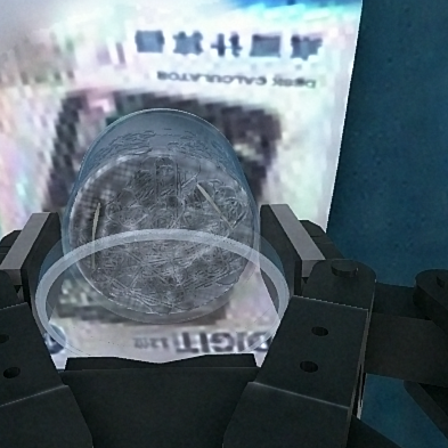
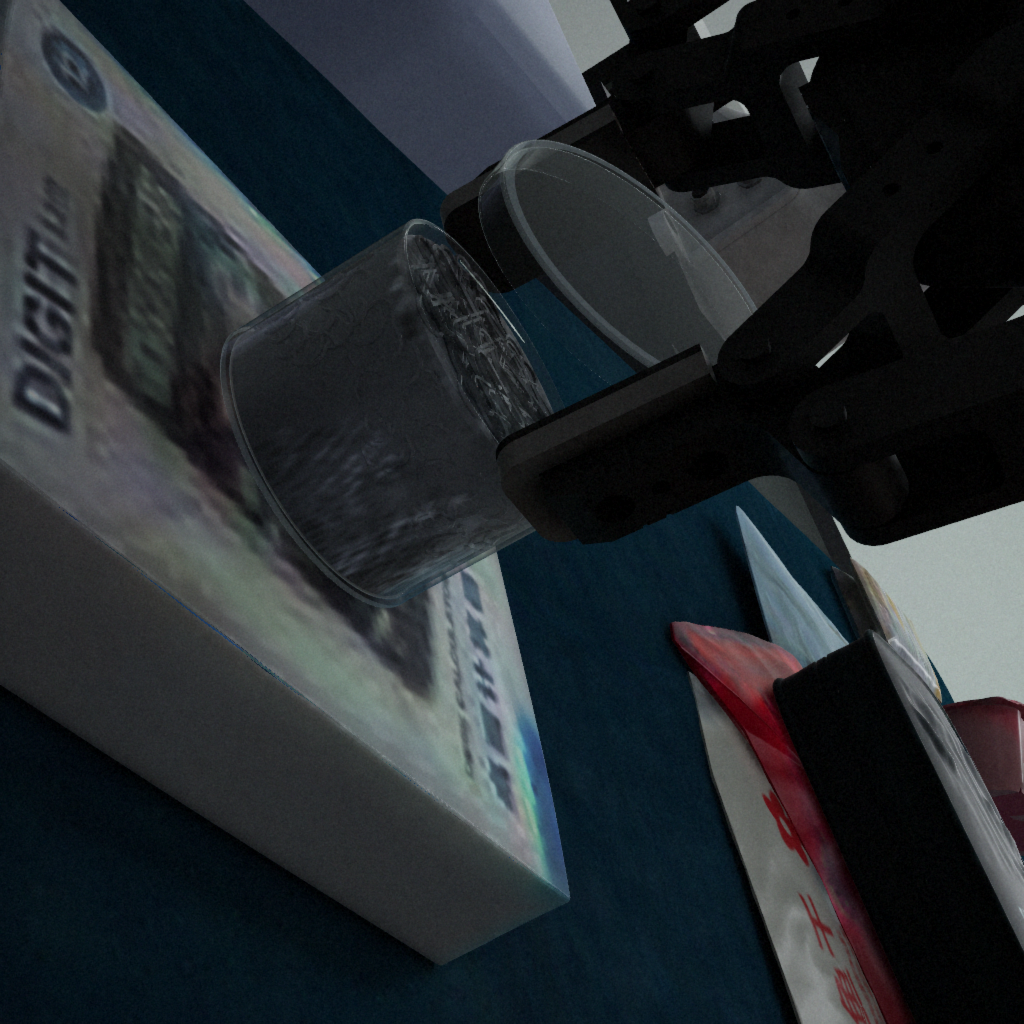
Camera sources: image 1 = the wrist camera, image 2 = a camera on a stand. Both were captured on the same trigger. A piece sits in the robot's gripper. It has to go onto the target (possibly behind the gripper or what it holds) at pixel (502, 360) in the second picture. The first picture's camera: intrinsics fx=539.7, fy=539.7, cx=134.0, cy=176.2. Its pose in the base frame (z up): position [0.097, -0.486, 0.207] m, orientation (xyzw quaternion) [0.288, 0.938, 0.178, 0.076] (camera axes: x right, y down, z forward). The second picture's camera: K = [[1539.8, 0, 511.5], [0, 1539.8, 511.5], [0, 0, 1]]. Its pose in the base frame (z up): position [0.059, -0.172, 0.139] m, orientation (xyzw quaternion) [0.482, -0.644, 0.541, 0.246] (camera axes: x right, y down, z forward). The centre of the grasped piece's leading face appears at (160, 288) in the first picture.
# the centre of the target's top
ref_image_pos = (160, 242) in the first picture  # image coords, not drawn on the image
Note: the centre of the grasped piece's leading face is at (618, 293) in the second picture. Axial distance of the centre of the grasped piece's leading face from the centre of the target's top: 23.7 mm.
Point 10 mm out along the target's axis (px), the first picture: (161, 260)
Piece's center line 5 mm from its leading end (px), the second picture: (637, 273)
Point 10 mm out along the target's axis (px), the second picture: (550, 332)
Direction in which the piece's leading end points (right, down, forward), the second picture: [-0.59, 0.61, 0.53]
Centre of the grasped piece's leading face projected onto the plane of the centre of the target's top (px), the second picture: (502, 361)
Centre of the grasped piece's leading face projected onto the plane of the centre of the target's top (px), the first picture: (160, 241)

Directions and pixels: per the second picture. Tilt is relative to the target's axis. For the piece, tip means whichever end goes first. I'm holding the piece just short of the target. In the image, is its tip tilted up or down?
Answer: Down

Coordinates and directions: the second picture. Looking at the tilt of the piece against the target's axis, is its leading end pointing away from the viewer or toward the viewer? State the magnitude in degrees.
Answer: Away, 15°

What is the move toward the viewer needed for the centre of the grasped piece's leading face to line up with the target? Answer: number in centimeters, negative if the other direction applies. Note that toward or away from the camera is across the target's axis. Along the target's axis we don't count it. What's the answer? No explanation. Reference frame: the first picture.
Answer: -0.02
